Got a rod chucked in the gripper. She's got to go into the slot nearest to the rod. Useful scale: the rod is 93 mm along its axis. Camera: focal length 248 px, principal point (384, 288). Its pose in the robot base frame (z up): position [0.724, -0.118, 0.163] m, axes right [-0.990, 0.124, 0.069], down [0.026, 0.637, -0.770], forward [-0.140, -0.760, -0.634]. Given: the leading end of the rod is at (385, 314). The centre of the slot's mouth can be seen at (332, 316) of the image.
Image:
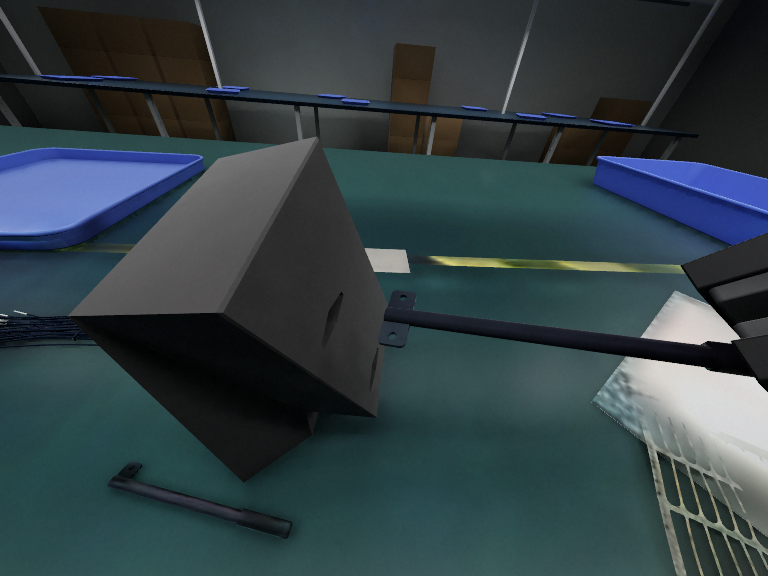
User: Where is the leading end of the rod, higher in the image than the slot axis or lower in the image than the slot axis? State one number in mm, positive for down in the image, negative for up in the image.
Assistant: -0.4

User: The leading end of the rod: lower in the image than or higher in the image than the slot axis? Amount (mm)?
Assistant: 0.4 mm higher

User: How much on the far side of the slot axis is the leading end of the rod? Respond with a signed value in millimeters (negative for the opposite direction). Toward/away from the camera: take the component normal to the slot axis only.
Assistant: -3.9

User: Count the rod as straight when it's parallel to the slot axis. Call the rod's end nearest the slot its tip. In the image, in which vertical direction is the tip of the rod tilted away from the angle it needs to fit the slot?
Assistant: Up

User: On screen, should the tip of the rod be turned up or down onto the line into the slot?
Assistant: down

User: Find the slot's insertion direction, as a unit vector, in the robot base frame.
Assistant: [0.92, -0.29, -0.26]

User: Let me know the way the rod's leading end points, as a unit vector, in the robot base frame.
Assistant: [0.90, -0.40, -0.18]

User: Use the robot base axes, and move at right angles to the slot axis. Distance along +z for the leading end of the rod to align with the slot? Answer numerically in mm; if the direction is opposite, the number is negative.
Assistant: -2.9

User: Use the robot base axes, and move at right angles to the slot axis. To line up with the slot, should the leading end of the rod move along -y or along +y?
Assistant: -y
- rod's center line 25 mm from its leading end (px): (479, 326)
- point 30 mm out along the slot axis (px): (428, 315)
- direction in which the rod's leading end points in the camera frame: [-0.95, -0.09, 0.29]
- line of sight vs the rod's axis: 74 deg
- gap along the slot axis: 18.2 mm
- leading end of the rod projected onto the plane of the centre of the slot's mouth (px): (327, 315)
